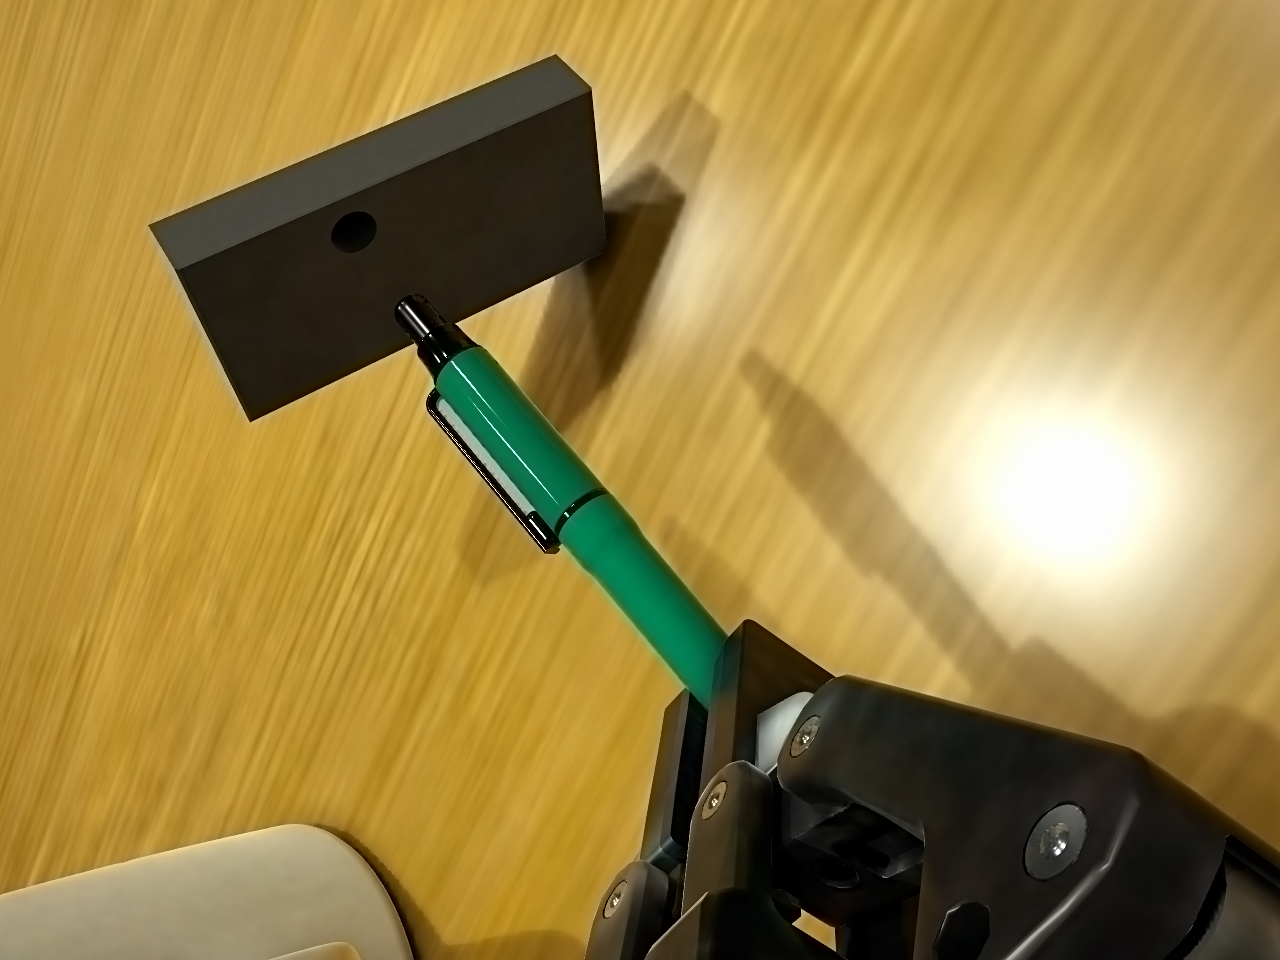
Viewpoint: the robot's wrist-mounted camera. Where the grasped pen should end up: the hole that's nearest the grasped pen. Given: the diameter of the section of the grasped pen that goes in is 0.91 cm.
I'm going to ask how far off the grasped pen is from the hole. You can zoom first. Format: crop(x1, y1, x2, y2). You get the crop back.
crop(170, 30, 510, 370)
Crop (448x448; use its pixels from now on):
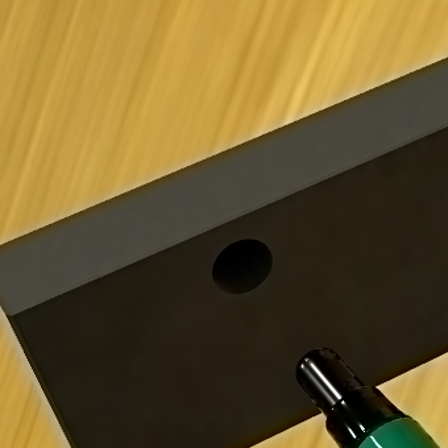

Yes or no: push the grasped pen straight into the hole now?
No. Tilt the grasped pen's back end 3 degrees left and 10 degrees to the near side, pivoting on its leading end. Shift the grasped pen 6.1 mm to the far side. Then slide it straight in.

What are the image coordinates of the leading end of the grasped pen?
[311, 360]

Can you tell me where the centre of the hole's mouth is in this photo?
[242, 266]

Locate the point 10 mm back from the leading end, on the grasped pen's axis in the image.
[351, 408]

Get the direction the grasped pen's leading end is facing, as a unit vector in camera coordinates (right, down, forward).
[-0.62, -0.70, 0.36]

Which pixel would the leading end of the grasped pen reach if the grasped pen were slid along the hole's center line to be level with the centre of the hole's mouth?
[221, 242]

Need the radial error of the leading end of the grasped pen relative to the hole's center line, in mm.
6.1
